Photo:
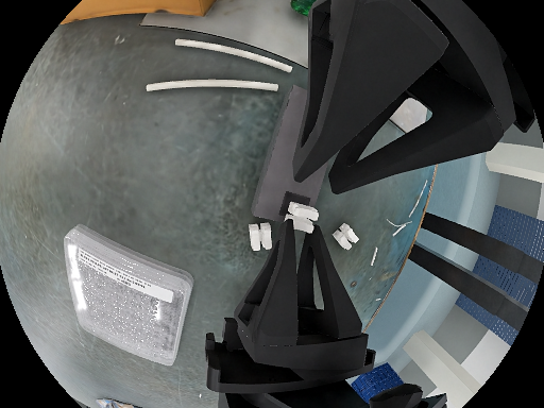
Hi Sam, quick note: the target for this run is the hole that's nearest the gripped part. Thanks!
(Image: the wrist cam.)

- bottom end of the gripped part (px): [298, 215]
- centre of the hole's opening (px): [295, 206]
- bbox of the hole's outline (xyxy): [278, 190, 311, 220]
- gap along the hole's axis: 3 mm
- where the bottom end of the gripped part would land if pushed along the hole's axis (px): [297, 214]
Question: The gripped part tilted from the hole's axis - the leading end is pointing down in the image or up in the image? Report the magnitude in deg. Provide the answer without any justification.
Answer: up, 1°
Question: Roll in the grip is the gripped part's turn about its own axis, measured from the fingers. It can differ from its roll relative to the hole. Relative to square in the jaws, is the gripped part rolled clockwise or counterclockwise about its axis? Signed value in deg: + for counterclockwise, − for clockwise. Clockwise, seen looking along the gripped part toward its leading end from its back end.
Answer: 0
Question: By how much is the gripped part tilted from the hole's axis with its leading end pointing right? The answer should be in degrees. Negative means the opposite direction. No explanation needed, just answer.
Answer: 1
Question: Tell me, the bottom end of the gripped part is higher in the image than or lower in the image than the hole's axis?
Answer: lower
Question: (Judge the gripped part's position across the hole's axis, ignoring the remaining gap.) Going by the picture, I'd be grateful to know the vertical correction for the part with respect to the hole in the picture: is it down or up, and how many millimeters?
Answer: Up, 6 mm
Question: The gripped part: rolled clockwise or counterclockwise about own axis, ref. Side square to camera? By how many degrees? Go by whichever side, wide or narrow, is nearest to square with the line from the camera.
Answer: counterclockwise, 27°
